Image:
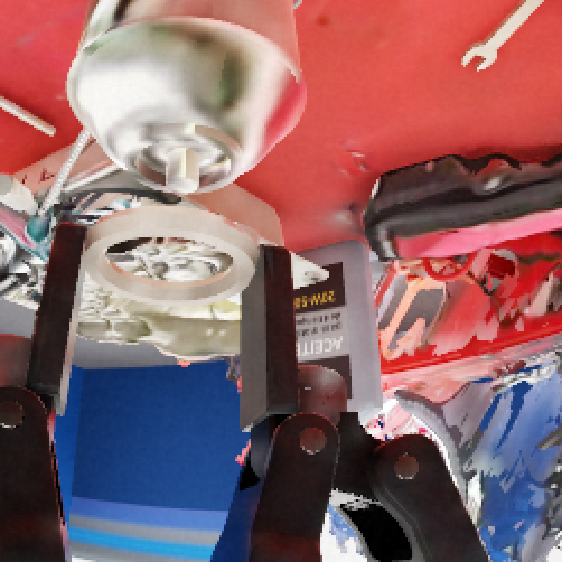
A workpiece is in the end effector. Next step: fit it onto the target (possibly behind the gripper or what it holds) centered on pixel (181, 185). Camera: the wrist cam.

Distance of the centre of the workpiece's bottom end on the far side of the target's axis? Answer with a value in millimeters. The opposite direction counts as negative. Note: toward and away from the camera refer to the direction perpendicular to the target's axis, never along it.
-2.5
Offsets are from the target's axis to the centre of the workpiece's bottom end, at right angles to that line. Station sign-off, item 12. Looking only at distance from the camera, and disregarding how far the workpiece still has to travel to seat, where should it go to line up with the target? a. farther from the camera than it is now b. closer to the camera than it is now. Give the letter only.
a
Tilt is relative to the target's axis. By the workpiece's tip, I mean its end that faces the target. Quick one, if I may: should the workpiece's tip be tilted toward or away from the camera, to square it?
Toward
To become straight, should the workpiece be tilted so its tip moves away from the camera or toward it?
It should be tilted so its tip moves toward the camera.
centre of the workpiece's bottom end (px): (170, 250)
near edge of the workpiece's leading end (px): (172, 203)
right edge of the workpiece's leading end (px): (257, 255)
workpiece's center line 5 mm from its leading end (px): (168, 270)
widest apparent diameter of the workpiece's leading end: 176 px
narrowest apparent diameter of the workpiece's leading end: 84 px
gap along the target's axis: 18.8 mm
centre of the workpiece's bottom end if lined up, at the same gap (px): (178, 255)
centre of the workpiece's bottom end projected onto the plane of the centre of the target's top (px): (174, 180)
